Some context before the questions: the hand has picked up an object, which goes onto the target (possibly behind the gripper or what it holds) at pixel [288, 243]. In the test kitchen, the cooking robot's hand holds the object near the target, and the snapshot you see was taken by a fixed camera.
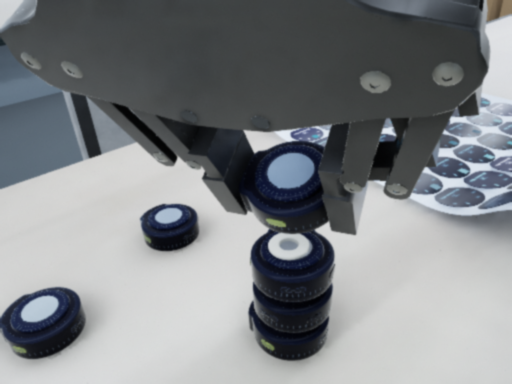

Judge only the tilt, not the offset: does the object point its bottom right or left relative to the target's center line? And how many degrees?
Right, 9°
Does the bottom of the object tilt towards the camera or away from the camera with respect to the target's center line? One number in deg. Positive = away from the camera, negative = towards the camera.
19
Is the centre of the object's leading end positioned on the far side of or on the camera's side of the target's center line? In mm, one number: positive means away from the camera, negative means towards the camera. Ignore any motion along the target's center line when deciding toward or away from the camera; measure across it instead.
-1.4
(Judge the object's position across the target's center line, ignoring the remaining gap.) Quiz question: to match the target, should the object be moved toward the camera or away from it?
Away from it
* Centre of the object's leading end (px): (293, 195)
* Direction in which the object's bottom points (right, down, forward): [0.22, 0.62, 0.75]
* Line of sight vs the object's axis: 39°
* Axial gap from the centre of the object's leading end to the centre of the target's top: 20.4 mm
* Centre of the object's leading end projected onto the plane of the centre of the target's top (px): (294, 246)
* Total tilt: 21°
